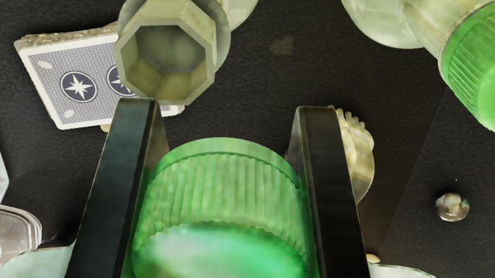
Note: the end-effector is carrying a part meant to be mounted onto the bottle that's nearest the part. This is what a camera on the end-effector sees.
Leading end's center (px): (224, 194)
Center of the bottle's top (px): (164, 65)
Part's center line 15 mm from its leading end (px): (219, 274)
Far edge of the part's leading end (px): (212, 238)
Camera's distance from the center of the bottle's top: 8.1 cm
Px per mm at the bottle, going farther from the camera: 4.3
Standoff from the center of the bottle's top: 22 mm
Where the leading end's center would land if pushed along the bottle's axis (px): (227, 118)
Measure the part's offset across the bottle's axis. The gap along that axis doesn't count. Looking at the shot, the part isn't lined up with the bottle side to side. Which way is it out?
Right
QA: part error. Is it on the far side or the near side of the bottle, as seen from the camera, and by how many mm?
Far side, 11 mm
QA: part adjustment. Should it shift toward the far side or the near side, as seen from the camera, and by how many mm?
Near side, 11 mm
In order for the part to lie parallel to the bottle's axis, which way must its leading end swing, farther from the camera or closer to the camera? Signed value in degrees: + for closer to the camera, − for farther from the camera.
-2.1
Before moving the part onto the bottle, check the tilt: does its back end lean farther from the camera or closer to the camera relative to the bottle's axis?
Farther
